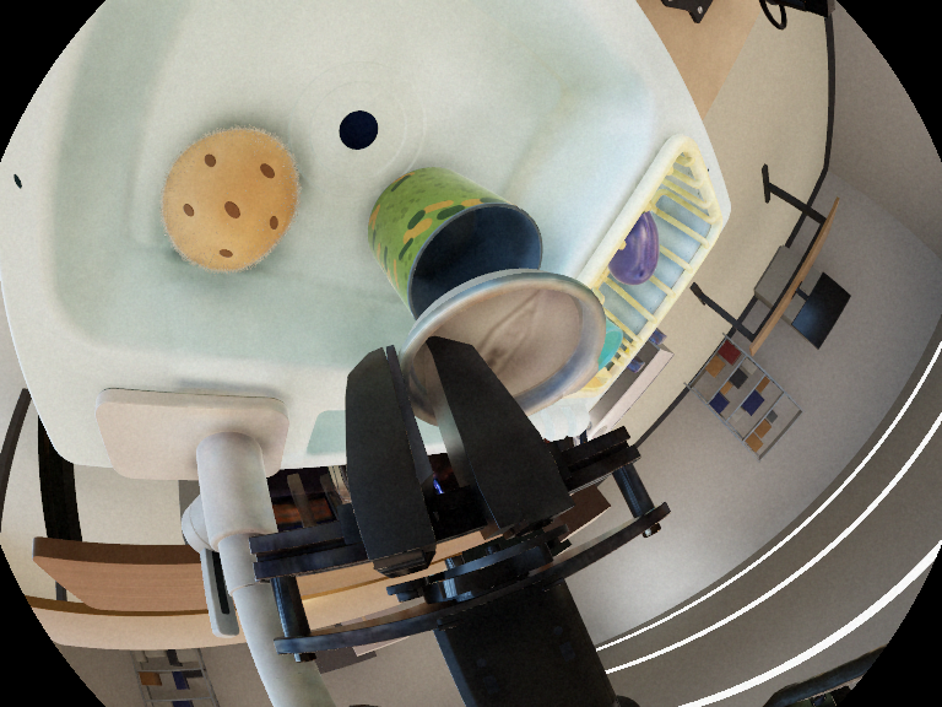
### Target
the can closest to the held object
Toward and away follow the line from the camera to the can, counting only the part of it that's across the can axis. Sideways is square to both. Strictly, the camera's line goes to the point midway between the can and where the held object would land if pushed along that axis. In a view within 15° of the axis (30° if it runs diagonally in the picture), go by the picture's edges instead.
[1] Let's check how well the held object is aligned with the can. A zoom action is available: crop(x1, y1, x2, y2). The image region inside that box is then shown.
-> crop(300, 110, 690, 500)
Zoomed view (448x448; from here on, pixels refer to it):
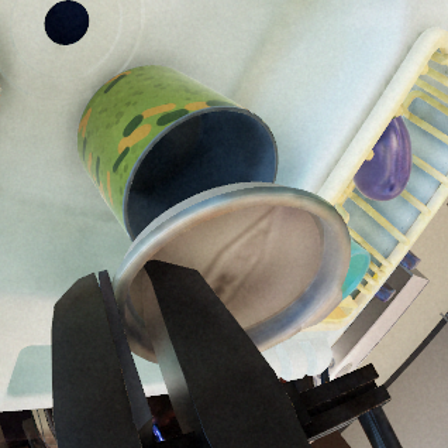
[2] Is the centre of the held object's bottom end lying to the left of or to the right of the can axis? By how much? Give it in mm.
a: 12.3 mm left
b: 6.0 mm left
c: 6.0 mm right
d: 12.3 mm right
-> a
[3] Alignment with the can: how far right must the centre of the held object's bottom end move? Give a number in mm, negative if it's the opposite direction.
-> 12.3
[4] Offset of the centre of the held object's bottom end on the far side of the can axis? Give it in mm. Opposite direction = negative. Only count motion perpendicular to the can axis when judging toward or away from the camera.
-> -12.0
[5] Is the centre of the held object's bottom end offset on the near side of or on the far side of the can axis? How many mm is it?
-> 12.0 mm to the near side
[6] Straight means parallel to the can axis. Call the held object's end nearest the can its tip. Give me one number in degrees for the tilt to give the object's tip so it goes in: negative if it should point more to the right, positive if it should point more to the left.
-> +12°
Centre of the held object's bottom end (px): [228, 273]
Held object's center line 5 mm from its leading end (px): [235, 287]
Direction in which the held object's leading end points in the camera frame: [-0.27, -0.72, 0.63]
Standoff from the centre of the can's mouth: 39.6 mm
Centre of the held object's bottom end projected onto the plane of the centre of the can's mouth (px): [163, 197]
